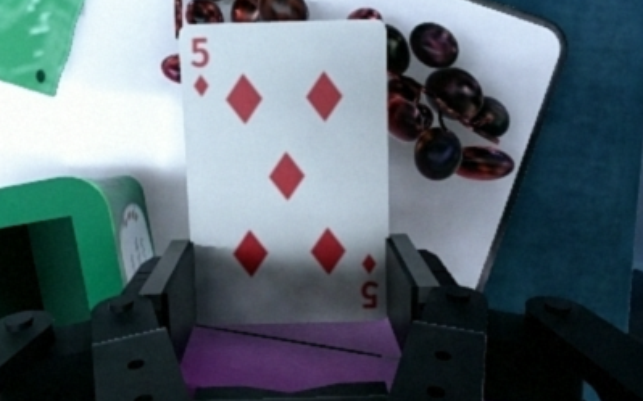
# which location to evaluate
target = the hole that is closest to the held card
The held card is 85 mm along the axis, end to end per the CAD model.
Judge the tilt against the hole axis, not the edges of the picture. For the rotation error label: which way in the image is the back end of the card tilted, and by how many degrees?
Left, 11°
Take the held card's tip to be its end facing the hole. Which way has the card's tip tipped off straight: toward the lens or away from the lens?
Away from the lens, by 4°.
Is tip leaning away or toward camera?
away
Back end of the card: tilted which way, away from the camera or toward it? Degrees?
Toward the camera, 4°
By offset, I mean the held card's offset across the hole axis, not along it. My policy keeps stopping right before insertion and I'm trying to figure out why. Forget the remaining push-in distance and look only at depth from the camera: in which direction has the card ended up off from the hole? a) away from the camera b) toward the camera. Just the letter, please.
b
